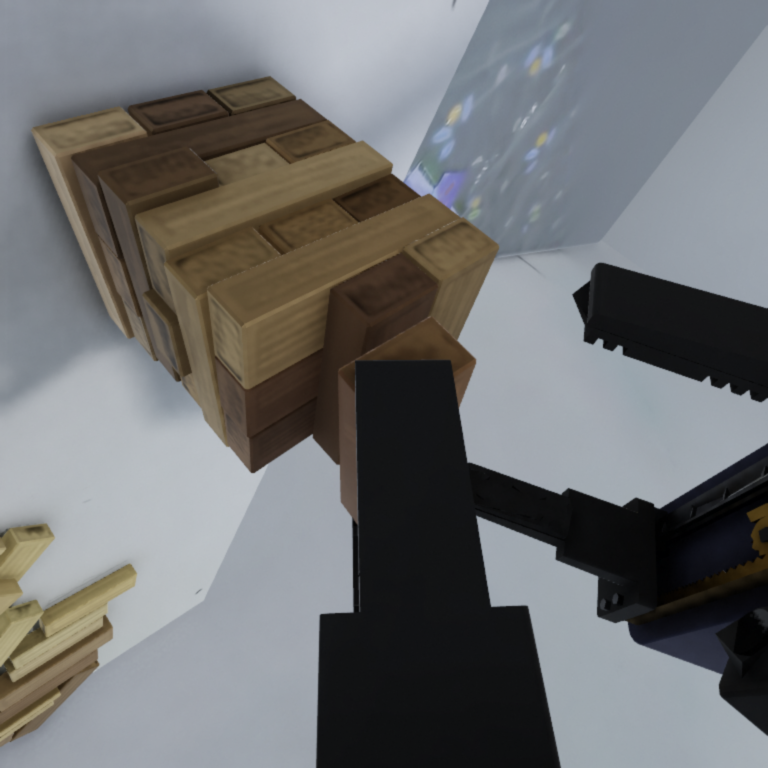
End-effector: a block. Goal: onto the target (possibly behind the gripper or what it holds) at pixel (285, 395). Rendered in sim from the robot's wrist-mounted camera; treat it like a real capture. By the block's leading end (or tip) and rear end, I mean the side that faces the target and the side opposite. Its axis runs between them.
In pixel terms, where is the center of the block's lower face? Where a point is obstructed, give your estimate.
(376,425)

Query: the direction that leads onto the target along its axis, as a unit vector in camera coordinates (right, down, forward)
[-0.67, -0.67, 0.32]

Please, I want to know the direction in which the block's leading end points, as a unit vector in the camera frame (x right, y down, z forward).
[-0.61, -0.69, 0.39]

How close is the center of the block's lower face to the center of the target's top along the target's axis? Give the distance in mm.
23 mm

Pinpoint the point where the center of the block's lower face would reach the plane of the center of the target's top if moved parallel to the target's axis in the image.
(315,362)

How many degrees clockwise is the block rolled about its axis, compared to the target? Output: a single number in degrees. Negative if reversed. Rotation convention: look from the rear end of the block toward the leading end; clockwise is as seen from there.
-7

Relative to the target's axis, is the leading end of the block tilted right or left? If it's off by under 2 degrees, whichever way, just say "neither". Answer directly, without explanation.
Right

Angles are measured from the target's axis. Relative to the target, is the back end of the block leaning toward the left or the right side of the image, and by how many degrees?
Toward the left side, 4 degrees

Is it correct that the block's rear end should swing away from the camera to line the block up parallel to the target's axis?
Yes

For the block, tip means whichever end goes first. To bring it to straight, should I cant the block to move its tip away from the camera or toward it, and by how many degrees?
Tip toward the camera, 4°

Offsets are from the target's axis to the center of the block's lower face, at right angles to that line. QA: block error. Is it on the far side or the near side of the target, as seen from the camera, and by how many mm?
Near side, 3 mm

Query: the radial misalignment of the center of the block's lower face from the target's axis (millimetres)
11
